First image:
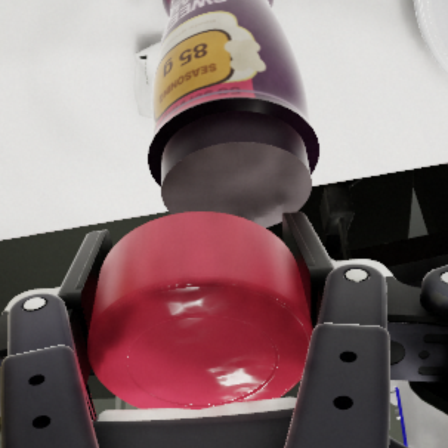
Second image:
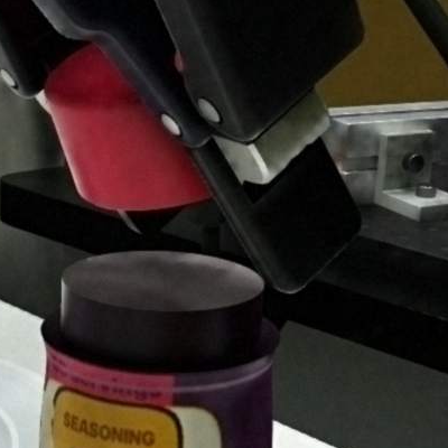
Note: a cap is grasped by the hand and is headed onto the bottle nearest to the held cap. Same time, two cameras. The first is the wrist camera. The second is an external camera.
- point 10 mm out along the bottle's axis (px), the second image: [165, 232]
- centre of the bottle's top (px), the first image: [237, 193]
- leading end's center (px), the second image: [198, 150]
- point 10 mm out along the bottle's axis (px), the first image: [239, 223]
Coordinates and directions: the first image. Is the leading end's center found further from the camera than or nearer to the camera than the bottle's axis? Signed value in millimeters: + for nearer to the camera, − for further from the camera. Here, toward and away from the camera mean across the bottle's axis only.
-0.2
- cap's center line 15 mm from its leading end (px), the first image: [201, 340]
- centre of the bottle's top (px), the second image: [163, 278]
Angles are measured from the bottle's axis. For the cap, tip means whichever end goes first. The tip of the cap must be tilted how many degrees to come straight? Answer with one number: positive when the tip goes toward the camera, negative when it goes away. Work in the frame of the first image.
+21°
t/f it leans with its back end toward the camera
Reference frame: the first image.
true
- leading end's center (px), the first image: [199, 293]
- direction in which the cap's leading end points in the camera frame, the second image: [0.25, 0.85, 0.46]
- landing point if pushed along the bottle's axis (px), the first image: [197, 195]
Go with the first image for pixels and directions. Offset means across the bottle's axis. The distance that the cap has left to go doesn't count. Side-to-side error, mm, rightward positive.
-11.0 mm
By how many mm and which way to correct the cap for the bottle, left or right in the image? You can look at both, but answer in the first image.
11.0 mm right
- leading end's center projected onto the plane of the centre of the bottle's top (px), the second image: [191, 293]
